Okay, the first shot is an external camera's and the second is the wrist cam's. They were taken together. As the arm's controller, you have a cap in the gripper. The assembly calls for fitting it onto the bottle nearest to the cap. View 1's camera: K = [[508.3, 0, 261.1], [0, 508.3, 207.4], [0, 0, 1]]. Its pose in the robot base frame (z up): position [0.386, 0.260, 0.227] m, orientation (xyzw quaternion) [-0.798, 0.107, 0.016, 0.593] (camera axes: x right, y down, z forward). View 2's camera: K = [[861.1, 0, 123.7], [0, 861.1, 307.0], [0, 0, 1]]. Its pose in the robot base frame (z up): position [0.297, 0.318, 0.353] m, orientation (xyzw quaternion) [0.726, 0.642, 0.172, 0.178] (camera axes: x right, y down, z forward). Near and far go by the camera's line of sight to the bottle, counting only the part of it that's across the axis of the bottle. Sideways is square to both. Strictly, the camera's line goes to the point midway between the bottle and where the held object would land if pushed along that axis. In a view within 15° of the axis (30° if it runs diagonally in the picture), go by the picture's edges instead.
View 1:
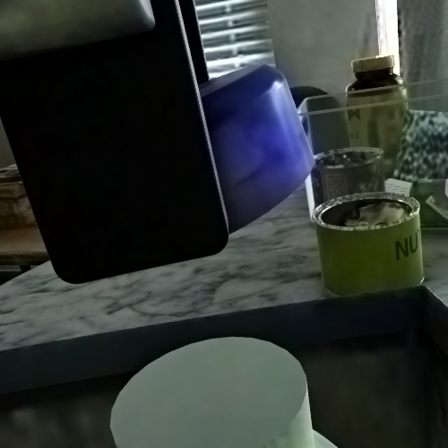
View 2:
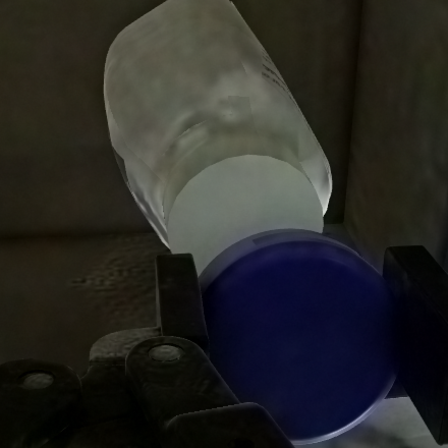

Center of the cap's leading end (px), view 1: [206, 204]
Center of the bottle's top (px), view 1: [209, 391]
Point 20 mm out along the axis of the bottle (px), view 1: [187, 294]
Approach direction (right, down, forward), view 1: [0.15, 0.94, 0.30]
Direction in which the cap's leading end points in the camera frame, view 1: [0.38, 0.87, 0.31]
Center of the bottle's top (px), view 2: [245, 228]
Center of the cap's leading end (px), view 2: [282, 323]
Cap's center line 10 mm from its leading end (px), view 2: [291, 338]
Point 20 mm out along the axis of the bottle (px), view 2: [259, 266]
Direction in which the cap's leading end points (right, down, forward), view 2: [0.00, -0.26, 0.97]
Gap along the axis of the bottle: 34.6 mm
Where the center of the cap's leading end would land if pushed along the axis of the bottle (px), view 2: [255, 251]
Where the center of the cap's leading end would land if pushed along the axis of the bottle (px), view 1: [239, 377]
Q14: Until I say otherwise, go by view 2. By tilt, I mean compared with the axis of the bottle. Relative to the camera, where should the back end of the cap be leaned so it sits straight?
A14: Away from the camera
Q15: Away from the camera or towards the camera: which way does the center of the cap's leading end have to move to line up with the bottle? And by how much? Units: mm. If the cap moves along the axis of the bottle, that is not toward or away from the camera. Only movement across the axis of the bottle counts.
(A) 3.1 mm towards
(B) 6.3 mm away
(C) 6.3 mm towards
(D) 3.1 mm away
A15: C
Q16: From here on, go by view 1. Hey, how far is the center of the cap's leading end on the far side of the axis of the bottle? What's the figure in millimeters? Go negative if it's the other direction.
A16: 1.9
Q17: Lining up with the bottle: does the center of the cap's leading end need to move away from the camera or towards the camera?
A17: Towards
